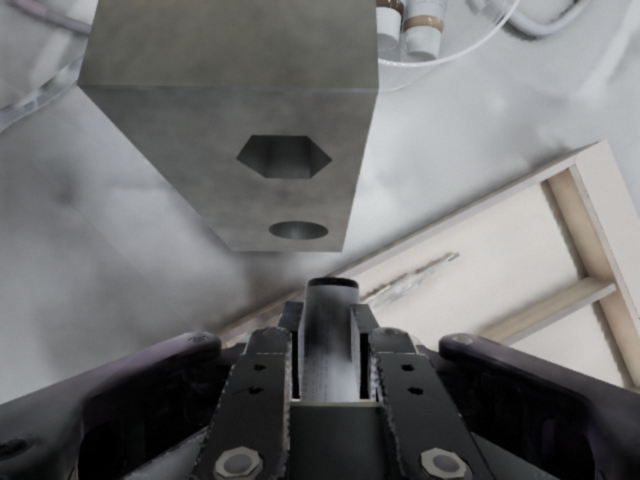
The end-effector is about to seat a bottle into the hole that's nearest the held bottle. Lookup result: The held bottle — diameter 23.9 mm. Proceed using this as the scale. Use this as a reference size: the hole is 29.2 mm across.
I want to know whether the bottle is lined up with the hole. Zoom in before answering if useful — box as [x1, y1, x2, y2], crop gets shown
[160, 100, 480, 420]
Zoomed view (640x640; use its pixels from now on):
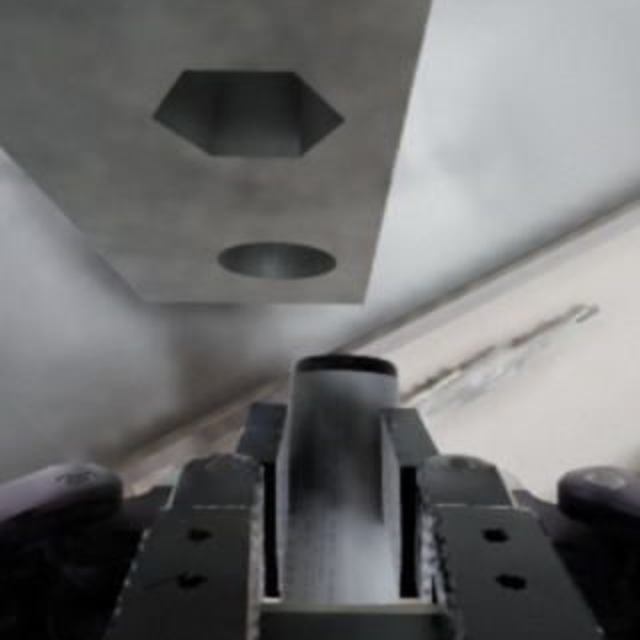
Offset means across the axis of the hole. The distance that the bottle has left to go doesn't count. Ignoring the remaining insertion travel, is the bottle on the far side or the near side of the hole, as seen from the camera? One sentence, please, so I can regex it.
It is on the near side.
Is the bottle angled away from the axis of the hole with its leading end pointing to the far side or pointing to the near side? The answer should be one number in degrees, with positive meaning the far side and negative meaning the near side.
0
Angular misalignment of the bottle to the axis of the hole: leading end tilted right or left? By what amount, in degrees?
1° right
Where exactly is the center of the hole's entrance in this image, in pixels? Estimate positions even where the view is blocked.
(277, 262)
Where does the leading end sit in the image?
(345, 362)
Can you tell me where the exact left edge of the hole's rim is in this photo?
(216, 260)
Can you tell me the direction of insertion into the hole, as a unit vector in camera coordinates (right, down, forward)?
[0.02, -0.96, 0.29]
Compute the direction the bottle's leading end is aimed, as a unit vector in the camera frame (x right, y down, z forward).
[0.04, -0.96, 0.28]
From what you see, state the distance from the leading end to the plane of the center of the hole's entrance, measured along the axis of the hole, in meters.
0.026
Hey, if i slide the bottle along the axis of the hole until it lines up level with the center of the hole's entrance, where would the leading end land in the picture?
(346, 251)
